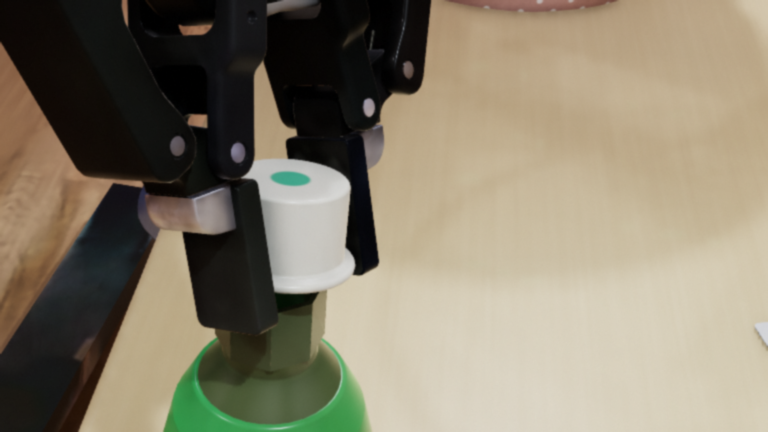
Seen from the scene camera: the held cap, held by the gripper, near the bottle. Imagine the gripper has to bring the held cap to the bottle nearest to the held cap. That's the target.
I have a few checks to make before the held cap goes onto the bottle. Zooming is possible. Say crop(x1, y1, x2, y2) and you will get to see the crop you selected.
crop(100, 162, 370, 432)
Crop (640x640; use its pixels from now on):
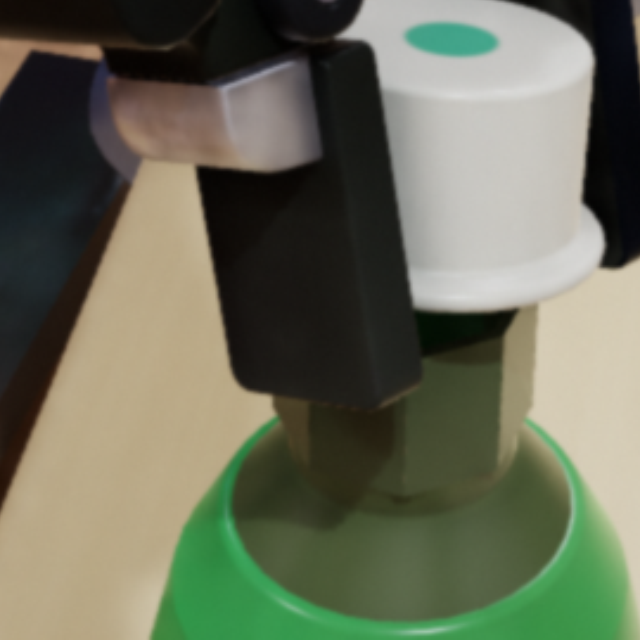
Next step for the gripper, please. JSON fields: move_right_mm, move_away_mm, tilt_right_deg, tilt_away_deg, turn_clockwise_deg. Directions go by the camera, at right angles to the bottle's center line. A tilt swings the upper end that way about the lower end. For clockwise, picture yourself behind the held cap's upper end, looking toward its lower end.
{"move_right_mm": -3.3, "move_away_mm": 2.3, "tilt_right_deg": -3, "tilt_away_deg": -14, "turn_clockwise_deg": 0}
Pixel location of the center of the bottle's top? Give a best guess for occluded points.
(405, 274)
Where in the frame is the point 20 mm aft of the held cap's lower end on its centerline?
(450, 69)
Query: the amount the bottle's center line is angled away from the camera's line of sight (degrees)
51°
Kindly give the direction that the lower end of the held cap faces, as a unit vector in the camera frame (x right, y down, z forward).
[-0.10, 0.92, 0.38]
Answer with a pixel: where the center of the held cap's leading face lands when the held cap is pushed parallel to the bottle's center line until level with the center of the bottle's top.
(435, 288)
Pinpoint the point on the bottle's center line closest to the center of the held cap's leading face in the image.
(406, 226)
